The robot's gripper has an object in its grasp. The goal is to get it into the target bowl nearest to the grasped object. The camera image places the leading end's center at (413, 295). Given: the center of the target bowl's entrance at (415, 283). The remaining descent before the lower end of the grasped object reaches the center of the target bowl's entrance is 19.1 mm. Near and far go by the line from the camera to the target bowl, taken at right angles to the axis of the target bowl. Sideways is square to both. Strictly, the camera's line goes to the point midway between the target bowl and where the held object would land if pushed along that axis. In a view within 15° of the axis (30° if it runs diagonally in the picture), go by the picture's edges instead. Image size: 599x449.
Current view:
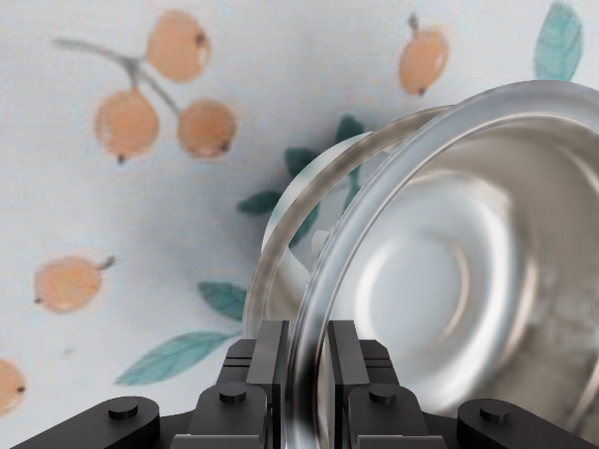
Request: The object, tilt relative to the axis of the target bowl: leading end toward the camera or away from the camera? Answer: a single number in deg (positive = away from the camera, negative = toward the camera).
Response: 12
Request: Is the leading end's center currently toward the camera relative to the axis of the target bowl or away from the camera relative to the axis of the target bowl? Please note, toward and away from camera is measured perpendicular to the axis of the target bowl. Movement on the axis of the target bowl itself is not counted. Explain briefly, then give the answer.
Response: Leading end at (413, 295), target bowl at (415, 283)
Gap along the axis ≈ 19.1 mm
Pushed straight in, it lands at (380, 263)
Its miss has a component of 38.8 px toward the camera
Scale that way ≈ 1.91 px/mm
Offset = 38.8 / 1.91 = 20.3 mm
=> toward
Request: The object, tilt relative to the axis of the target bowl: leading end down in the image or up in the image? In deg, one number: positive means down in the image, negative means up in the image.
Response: 12
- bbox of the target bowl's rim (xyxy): [263, 125, 543, 413]
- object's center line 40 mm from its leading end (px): (507, 342)
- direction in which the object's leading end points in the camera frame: [-0.45, -0.19, 0.87]
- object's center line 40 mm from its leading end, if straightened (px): (502, 379)
